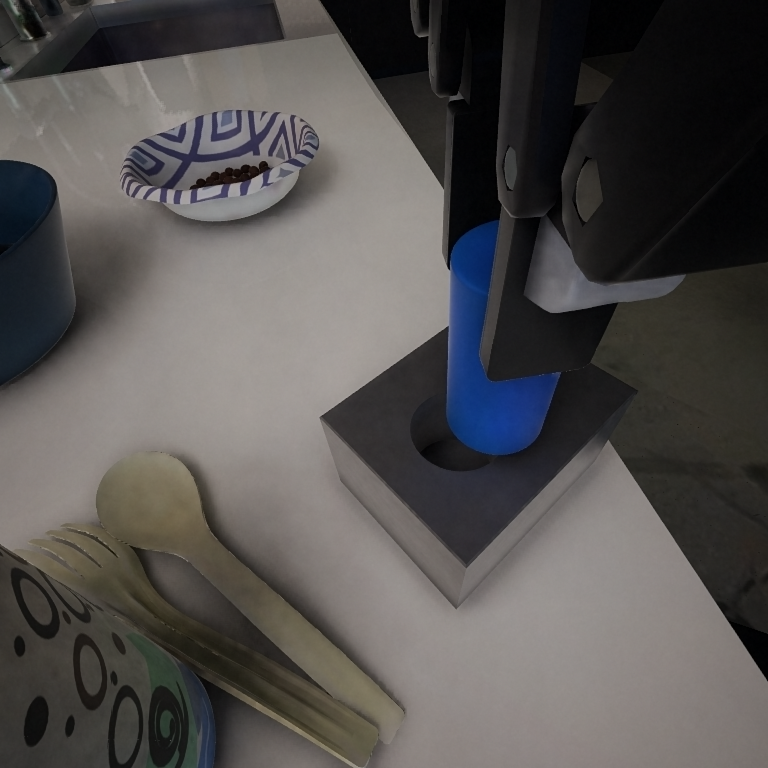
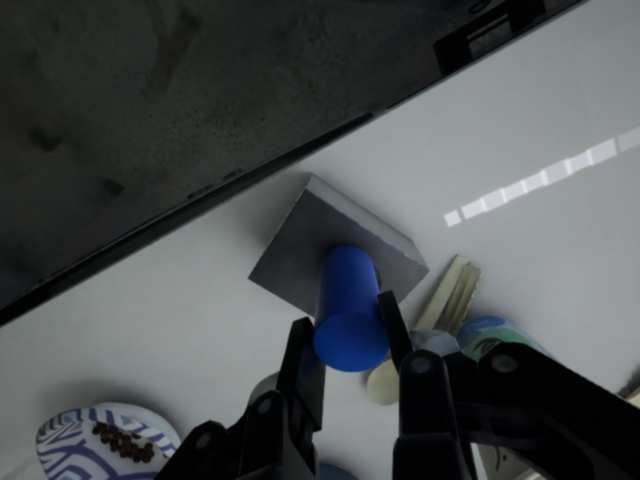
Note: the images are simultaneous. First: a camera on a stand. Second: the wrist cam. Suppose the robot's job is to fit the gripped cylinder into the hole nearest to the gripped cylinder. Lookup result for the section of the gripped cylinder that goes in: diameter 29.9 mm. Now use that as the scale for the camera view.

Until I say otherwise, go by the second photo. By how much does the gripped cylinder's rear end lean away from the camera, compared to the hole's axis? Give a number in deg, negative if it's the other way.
1.4

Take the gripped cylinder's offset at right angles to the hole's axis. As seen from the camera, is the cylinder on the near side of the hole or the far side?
near

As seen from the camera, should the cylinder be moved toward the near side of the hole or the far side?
far

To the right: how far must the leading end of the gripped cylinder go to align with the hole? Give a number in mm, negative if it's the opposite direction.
4.5

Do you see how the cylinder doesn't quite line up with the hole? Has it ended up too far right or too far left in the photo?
It's ended up too far left.
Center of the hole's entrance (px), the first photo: [457, 428]
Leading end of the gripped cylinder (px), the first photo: [493, 414]
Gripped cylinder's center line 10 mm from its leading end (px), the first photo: [496, 395]
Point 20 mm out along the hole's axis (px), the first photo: [461, 390]
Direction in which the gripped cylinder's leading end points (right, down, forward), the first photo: [0.10, 0.63, 0.77]
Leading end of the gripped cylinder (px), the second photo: [347, 269]
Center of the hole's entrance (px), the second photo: [355, 283]
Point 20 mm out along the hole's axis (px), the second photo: [357, 302]
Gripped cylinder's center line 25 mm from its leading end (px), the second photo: [348, 294]
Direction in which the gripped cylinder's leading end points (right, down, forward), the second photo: [0.06, -0.39, 0.92]
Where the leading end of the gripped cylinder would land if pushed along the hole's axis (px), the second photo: [346, 266]
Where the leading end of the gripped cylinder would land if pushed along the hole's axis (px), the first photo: [492, 420]

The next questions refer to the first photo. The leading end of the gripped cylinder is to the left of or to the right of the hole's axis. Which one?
Right
